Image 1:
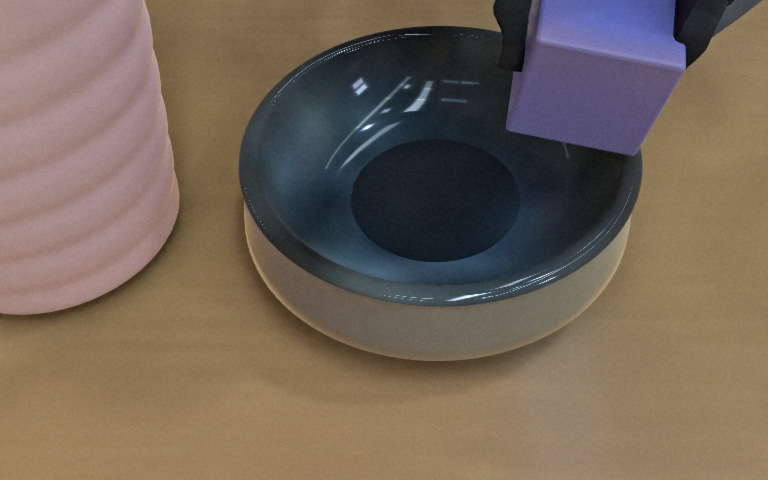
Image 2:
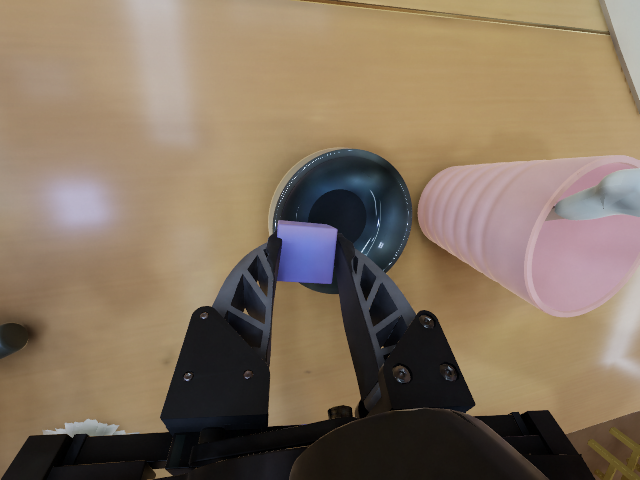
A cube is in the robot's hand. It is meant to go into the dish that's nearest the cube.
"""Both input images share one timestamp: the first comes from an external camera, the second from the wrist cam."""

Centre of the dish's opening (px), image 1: (437, 139)
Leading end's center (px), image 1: (573, 98)
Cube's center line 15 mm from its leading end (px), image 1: (593, 51)
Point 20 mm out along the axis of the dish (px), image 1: (441, 70)
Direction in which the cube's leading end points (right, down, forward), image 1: [-0.08, 0.52, 0.85]
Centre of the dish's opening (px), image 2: (347, 226)
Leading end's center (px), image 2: (301, 246)
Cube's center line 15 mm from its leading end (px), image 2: (303, 250)
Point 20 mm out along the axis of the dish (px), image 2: (359, 235)
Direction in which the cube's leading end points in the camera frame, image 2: [-0.15, -0.13, 0.98]
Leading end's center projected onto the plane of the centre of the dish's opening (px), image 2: (299, 242)
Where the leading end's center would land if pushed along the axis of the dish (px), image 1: (568, 121)
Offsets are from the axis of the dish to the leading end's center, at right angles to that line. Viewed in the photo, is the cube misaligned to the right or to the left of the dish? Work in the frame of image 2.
Left
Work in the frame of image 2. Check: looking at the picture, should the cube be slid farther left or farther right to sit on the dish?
Farther right
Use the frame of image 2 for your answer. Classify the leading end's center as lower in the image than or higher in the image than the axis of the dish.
Lower
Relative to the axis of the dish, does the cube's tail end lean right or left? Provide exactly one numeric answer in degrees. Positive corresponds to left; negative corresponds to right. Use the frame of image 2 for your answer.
5.4
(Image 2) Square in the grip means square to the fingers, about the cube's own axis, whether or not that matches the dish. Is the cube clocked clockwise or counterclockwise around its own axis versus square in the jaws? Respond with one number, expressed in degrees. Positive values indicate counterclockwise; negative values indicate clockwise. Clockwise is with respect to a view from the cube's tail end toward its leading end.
-2.0
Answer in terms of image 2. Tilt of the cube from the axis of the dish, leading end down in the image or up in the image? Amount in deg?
8.6° down
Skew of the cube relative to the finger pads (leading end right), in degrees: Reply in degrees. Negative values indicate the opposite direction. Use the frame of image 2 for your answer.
0.0
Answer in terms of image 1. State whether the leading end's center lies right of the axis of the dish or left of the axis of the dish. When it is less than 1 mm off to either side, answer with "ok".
Right
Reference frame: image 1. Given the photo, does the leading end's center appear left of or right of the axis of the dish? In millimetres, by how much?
29.9 mm right
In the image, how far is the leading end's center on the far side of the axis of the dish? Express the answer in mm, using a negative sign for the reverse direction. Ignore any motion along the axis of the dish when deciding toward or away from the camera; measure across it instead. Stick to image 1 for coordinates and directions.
12.5
